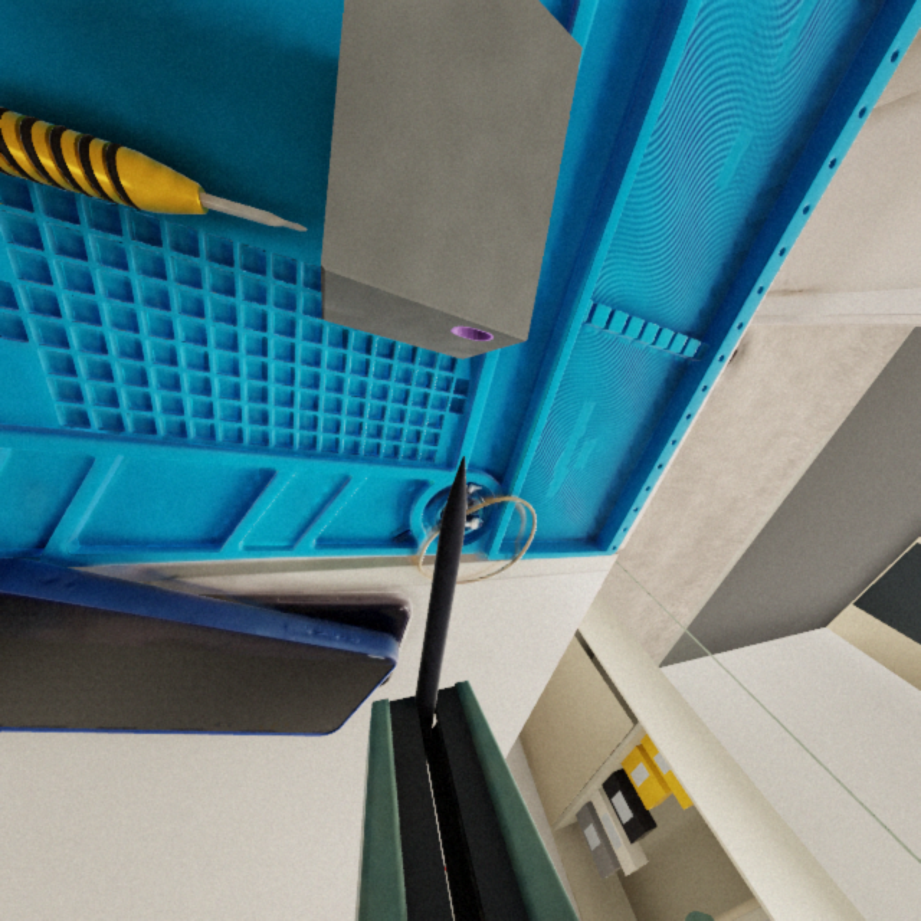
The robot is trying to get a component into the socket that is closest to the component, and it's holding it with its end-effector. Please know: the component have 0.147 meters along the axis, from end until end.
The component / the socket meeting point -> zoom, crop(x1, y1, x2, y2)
crop(340, 280, 700, 640)
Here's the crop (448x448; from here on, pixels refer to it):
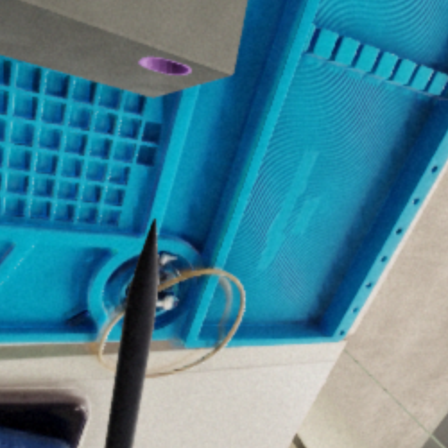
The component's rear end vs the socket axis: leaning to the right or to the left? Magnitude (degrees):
right, 0.7 deg
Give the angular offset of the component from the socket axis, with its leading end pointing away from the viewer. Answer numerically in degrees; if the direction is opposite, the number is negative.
-4.1
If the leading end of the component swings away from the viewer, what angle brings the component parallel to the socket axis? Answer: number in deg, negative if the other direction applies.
4.1
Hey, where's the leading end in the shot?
(154, 218)
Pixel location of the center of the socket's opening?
(165, 66)
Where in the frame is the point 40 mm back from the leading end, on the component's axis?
(126, 399)
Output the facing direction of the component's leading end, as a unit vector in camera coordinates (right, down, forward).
[0.15, -0.97, -0.21]
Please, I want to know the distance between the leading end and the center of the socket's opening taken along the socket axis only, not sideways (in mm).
28 mm
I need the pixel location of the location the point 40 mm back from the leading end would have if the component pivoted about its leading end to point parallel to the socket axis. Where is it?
(123, 407)
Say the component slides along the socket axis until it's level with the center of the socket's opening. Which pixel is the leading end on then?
(180, 66)
